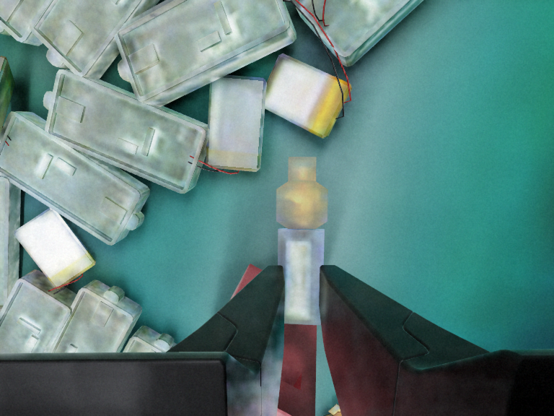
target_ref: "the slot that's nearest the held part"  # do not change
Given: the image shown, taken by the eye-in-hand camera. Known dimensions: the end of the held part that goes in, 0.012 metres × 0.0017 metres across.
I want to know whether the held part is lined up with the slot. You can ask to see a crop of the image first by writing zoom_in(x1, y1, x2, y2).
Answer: zoom_in(150, 116, 450, 416)
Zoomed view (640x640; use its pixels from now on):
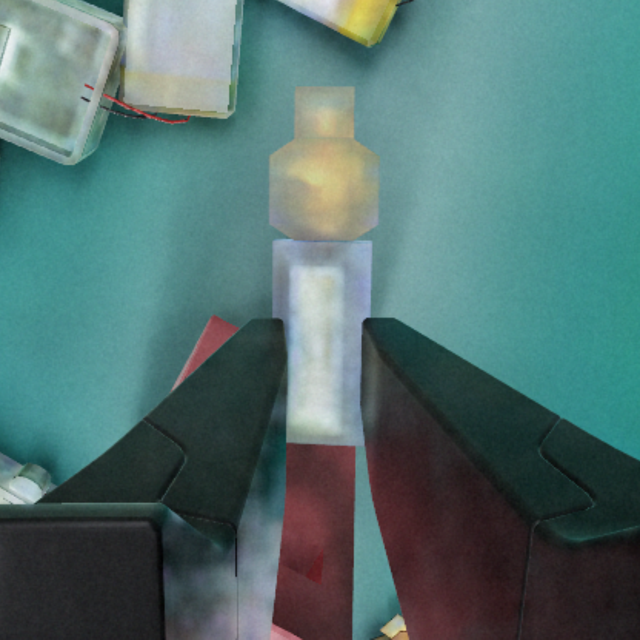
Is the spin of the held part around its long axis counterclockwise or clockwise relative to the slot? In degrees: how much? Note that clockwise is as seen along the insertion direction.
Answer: 1 degree clockwise
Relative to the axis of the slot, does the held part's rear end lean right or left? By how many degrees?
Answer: 28 degrees left
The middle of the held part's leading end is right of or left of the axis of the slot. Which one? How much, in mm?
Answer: 0.2 mm right
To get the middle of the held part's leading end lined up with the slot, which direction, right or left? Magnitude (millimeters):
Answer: 0.2 mm left
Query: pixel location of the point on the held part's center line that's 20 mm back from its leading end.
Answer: [321, 286]
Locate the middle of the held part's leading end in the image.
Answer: [319, 442]
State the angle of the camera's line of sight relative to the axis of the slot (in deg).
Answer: 58
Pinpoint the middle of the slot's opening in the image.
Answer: [262, 535]
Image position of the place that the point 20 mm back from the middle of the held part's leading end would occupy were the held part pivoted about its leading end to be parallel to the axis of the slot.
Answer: [399, 310]
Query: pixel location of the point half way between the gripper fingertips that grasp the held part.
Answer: [316, 359]
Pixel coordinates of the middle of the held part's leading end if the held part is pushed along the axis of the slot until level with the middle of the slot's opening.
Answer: [263, 535]
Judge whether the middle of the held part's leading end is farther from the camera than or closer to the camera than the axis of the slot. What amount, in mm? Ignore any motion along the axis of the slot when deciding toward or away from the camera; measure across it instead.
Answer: 0.2 mm farther
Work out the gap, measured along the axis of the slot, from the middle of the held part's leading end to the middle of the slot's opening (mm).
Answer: 15.2
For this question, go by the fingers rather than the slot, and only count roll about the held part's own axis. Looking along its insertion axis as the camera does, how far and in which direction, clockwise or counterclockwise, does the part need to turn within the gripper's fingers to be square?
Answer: It needs to turn 7° counterclockwise in the fingers.
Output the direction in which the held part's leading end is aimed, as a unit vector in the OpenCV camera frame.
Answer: [0.00, 0.99, 0.14]
